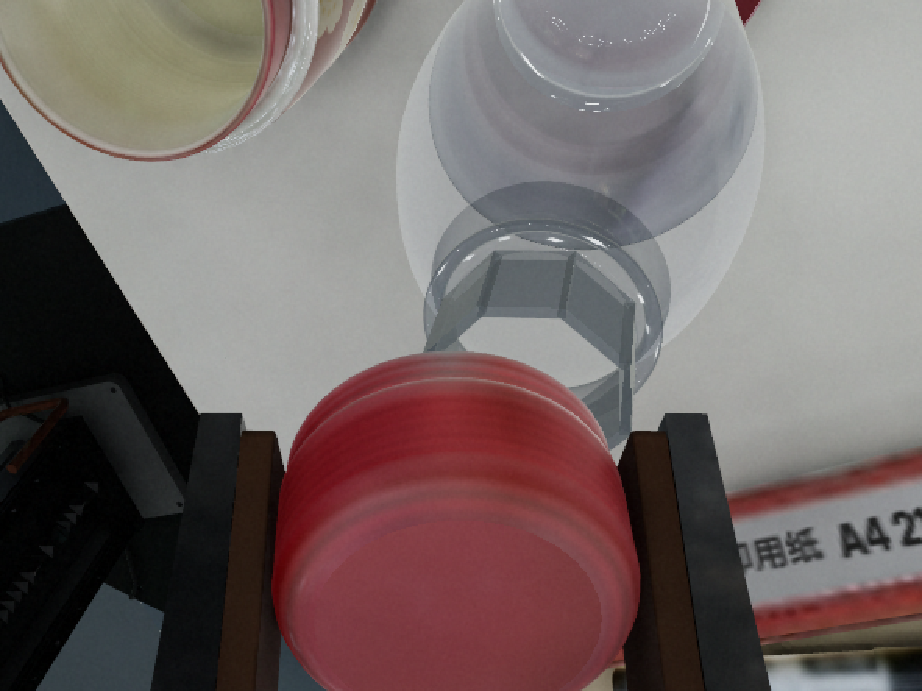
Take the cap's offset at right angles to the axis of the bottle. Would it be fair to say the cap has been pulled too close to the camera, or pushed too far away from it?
pulled
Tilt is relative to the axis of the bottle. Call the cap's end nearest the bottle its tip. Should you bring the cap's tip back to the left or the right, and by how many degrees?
The right, 13°
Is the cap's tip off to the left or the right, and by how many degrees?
The left, 13°
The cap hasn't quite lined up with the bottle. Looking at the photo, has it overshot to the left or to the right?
It has overshot to the left.
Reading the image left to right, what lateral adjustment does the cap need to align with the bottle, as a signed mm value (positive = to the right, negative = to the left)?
+5.9 mm
